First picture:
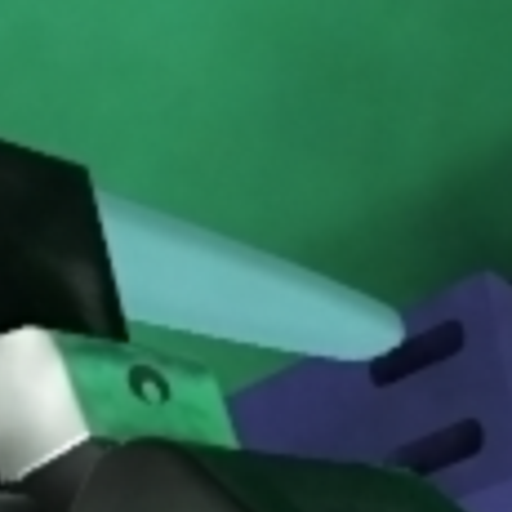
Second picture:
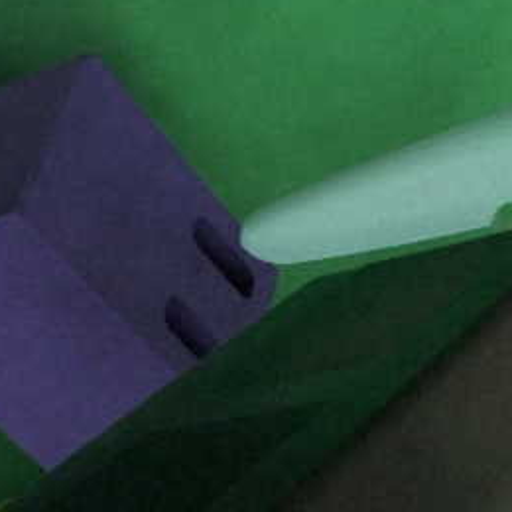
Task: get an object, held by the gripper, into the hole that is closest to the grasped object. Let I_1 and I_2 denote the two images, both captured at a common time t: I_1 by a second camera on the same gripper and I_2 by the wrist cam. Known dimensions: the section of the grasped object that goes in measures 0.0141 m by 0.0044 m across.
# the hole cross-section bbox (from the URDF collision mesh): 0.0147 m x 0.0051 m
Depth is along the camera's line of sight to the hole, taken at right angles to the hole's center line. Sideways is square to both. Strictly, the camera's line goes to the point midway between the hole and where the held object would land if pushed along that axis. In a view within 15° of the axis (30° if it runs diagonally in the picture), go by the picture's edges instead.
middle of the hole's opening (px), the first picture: x=415, y=353
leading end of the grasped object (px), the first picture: x=393, y=340
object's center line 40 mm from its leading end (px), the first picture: x=156, y=269
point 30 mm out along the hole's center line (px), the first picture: x=262, y=267
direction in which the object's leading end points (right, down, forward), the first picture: [0.78, 0.21, 0.59]
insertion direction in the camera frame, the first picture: [0.73, 0.35, 0.59]
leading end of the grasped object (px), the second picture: x=246, y=244
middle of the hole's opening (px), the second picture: x=224, y=257
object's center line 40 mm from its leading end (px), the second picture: x=487, y=173
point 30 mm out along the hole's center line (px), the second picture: x=413, y=200
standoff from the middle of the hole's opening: 4.0 mm
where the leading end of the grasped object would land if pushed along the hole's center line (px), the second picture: x=222, y=251
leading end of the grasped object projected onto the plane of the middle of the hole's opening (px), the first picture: x=412, y=351
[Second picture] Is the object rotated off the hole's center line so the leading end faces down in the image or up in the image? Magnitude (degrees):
0°
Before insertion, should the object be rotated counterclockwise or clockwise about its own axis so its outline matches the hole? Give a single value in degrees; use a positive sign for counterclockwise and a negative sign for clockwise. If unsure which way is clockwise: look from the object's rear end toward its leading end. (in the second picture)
-3
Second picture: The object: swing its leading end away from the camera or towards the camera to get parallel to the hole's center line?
towards
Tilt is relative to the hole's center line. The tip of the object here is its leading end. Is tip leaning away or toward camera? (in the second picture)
away
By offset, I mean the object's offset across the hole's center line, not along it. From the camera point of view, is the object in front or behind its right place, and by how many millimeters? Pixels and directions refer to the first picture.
Behind, 0.8 mm
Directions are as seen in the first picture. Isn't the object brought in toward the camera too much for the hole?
No
